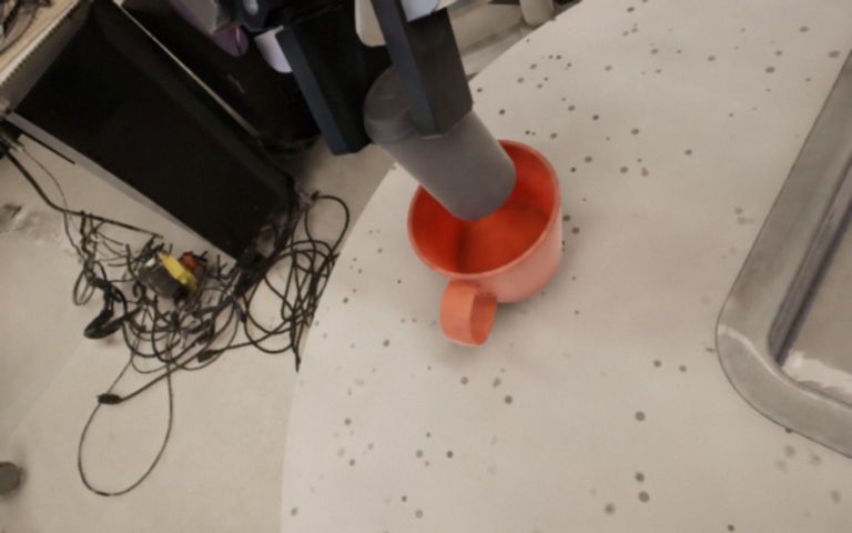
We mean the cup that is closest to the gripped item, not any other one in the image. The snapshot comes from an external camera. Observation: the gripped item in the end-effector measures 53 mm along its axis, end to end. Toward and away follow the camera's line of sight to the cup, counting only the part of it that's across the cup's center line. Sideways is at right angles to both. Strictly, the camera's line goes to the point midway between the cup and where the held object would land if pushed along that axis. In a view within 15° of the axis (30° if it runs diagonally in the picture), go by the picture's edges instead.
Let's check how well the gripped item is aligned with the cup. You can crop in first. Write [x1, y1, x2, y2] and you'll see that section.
[360, 0, 720, 360]
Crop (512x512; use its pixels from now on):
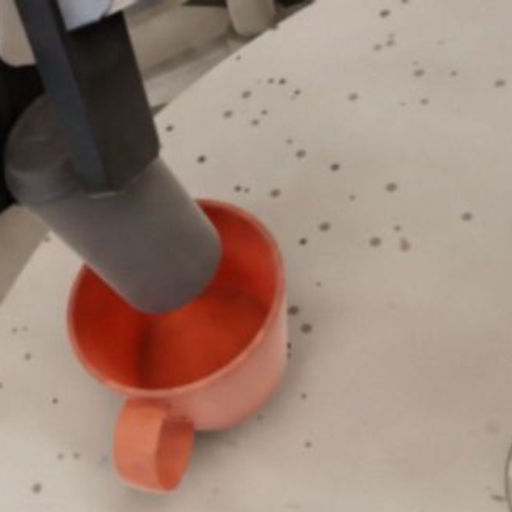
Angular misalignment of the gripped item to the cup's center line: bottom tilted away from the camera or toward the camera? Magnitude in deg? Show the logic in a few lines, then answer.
If it were straight, the gripped item would be seen about 38° from end-on
It's seen about 43° from end-on
Its back end leans 43 - 38 = 5° away from the camera, so its bottom points toward the camera
Answer: toward, 5°
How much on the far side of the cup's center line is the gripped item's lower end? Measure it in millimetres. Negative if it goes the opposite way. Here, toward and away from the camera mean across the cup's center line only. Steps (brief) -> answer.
Bottom at (172, 267), cup at (168, 291)
Gap along the axis ≈ 3.3 mm
Pushed straight in, it lands at (177, 274)
Its miss has a component of 10.0 px away from the camera
Scale that way ≈ 3.15 px/mm
Offset = 10.0 / 3.15 = 3.2 mm
Answer: 3.2
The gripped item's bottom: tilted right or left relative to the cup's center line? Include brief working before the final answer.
Bottom at (172, 267)
50 mm back along its center line: (57, 140)
If it were straight, that would be at (92, 128)
The difference has a component of 36.1 px left
At about 5.19 px/mm, that's 36.1 / 5.19 = 7.0 mm
Its back end leans asin(7.0 / 50) = 8° that way, so its bottom points right
Answer: right
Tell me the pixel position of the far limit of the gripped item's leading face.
(153, 234)
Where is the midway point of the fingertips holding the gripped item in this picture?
(69, 190)
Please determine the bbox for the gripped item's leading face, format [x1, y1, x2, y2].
[126, 220, 223, 316]
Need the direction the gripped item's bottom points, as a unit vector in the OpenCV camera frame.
[0.54, 0.39, 0.75]
